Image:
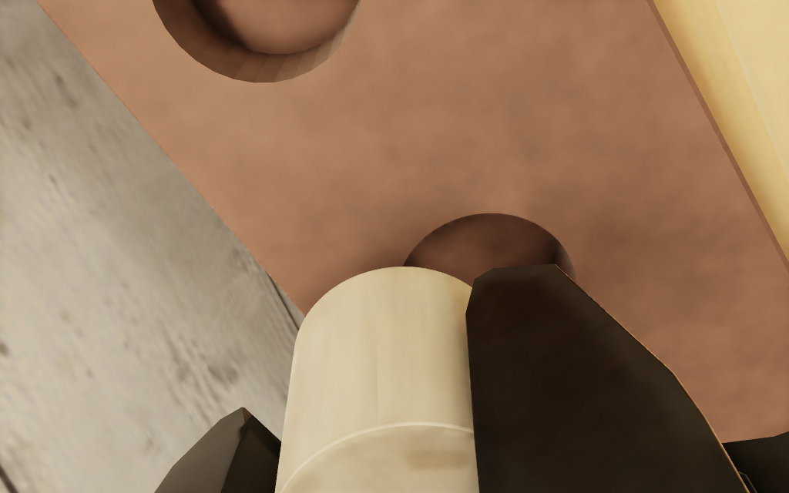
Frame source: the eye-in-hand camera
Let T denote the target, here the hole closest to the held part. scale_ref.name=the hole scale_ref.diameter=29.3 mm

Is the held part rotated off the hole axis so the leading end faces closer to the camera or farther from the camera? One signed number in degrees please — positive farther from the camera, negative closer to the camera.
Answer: -2
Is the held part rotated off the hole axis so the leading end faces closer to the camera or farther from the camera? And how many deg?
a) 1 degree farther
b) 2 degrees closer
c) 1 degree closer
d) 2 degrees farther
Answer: b
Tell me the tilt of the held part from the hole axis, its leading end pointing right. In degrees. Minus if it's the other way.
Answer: -1
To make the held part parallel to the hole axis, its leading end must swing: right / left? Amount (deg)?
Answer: 1 degree right
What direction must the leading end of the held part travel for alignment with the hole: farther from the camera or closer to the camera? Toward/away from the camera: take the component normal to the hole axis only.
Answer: Farther
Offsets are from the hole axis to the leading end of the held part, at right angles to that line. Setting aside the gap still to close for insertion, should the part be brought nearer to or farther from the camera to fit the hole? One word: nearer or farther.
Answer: farther
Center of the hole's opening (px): (486, 295)
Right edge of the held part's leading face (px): (507, 343)
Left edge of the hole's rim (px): (396, 306)
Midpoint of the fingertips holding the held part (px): (396, 404)
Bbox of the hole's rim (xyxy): [396, 213, 576, 369]
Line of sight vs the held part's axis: 36 degrees
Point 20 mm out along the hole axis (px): (501, 366)
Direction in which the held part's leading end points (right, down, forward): [-0.03, -0.47, 0.88]
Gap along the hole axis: 24.0 mm
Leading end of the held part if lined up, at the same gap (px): (505, 383)
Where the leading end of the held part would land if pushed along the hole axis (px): (399, 272)
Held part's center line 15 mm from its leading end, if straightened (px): (402, 430)
